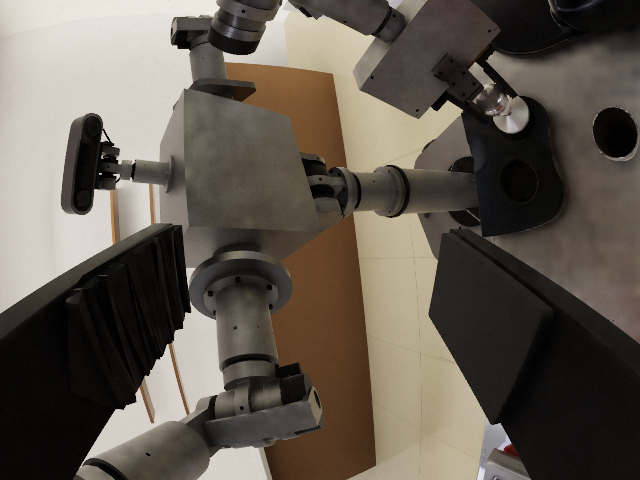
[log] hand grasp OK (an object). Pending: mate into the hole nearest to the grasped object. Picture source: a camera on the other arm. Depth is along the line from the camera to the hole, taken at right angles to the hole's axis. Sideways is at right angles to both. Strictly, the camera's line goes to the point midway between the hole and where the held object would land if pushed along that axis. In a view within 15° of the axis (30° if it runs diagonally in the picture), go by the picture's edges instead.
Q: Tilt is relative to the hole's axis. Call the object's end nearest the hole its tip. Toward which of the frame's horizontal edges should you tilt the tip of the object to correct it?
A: Toward the top edge
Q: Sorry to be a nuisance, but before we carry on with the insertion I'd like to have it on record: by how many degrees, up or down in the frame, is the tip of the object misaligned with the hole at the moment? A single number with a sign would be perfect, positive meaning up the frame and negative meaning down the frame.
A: -5°
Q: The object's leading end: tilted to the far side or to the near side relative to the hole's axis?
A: far side
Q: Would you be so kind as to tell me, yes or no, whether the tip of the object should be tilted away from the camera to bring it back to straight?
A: No
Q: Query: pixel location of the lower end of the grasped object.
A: (511, 114)
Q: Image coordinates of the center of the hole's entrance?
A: (514, 120)
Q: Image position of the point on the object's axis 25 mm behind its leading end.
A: (505, 109)
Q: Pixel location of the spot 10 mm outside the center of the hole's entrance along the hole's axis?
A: (512, 118)
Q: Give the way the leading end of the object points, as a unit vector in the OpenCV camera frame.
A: [0.82, -0.08, 0.56]
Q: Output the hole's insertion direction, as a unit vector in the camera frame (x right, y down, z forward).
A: [0.89, -0.10, 0.44]
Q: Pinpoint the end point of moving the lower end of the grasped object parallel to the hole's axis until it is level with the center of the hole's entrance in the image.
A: (514, 115)
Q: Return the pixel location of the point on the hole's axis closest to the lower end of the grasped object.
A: (511, 118)
